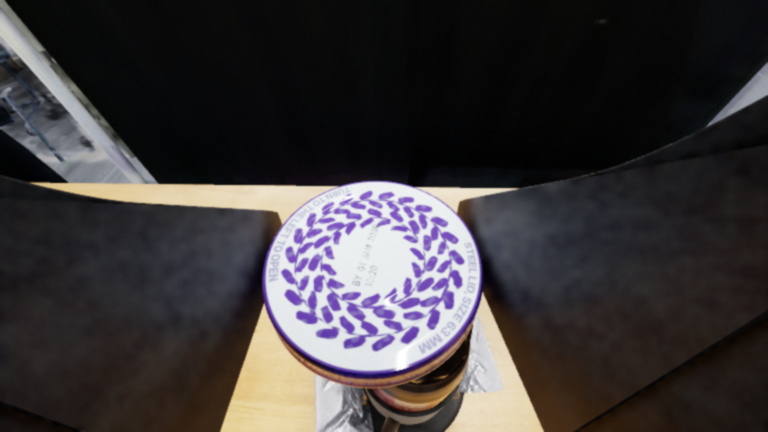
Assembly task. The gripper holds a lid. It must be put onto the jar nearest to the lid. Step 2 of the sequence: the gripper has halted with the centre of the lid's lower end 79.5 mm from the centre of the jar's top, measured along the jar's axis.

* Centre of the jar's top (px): (418, 319)
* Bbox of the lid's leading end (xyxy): [268, 195, 479, 387]
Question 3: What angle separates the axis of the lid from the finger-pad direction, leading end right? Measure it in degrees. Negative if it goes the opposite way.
0
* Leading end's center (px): (373, 270)
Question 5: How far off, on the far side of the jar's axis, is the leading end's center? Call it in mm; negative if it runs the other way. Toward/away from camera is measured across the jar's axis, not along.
-14.4
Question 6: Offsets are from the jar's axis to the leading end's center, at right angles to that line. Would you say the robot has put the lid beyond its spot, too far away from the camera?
No
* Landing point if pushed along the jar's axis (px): (379, 341)
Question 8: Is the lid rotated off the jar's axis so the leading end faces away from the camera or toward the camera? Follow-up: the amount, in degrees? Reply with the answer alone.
1° toward
